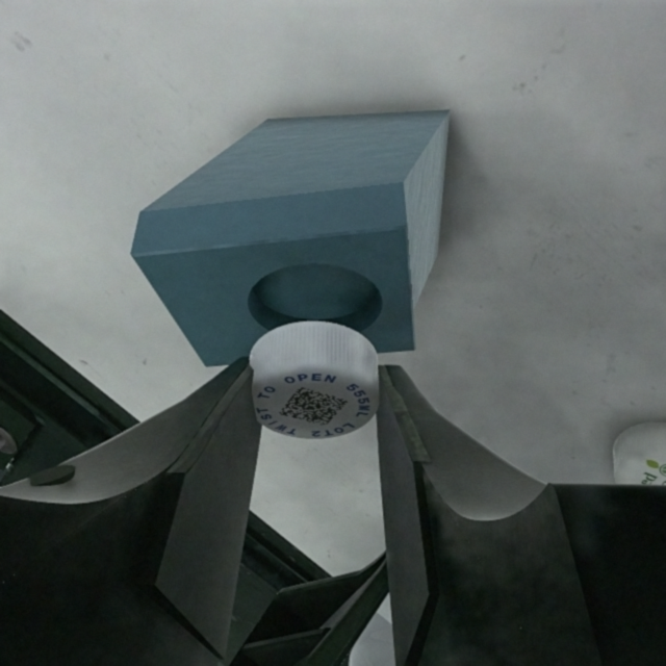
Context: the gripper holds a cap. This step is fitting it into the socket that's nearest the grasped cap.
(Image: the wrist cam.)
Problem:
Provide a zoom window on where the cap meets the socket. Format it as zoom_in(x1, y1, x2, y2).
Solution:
zoom_in(220, 200, 500, 480)
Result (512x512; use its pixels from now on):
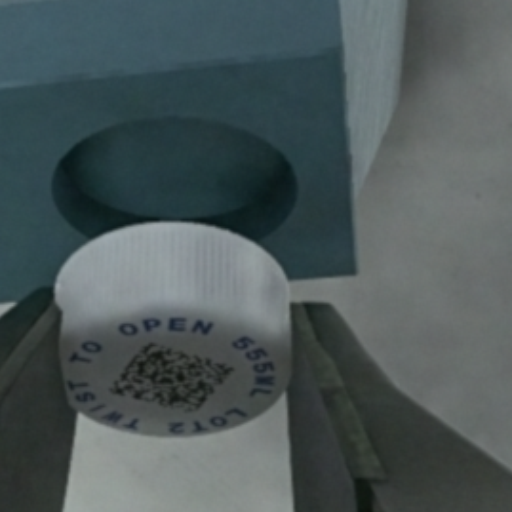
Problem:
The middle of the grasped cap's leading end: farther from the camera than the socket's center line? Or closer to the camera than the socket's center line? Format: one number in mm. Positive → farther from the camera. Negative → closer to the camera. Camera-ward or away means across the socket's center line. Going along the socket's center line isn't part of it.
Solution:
-4
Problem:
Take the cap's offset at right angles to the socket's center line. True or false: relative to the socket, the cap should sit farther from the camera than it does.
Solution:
True
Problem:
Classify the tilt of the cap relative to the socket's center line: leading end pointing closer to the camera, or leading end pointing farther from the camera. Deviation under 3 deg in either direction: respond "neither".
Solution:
Farther
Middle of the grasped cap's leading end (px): [172, 298]
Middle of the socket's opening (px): [174, 194]
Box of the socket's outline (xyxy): [51, 117, 297, 258]
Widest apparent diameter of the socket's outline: 247 px
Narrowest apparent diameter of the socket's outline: 141 px
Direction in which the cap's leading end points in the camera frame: [0.00, -0.76, 0.64]
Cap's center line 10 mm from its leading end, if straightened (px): [171, 367]
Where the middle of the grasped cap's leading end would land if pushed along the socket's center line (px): [174, 178]
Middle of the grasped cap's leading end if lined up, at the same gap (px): [173, 312]
